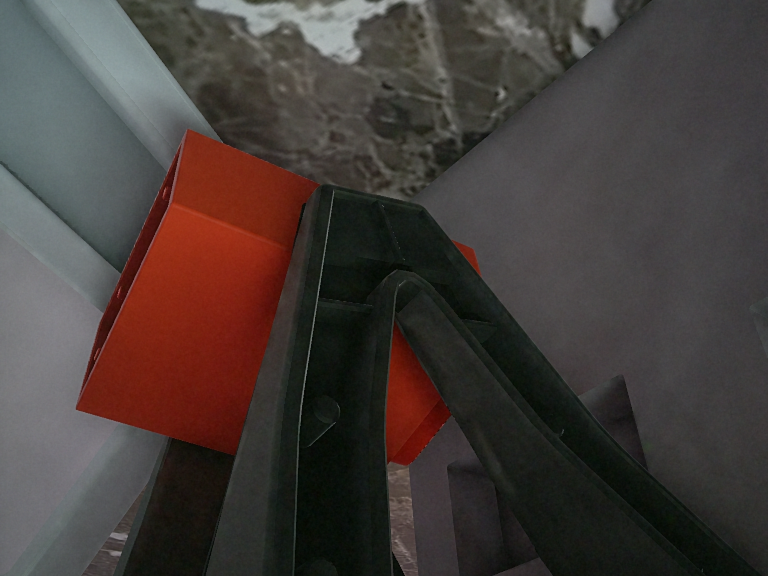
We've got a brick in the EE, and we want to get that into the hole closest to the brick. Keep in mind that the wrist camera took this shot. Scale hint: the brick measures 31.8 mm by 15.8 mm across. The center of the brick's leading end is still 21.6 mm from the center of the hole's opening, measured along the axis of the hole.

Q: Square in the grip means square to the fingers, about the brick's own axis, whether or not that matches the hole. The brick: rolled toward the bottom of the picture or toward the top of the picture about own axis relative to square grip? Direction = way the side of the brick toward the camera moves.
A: up
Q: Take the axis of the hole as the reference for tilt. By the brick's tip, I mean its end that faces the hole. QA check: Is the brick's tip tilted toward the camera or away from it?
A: The tip is tilted 13° toward the camera.
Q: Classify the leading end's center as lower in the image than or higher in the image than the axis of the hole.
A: higher
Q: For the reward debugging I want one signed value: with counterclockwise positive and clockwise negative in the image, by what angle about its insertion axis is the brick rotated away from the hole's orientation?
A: 14°
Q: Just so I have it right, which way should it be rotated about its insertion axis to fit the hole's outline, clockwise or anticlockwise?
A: Clockwise
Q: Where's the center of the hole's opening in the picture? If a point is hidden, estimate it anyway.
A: (538, 484)
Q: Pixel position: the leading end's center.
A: (449, 384)
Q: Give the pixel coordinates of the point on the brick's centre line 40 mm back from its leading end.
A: (155, 280)
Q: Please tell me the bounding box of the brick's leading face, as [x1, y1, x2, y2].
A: [398, 297, 508, 465]
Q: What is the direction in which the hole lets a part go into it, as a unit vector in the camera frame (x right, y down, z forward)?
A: [0.77, 0.33, 0.55]
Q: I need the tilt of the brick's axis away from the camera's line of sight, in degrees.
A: 63 degrees
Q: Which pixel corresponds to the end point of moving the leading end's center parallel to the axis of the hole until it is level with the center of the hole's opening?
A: (557, 424)
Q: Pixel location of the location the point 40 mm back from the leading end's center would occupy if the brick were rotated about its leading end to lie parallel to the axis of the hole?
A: (175, 283)
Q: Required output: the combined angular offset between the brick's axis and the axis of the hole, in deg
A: 13 degrees
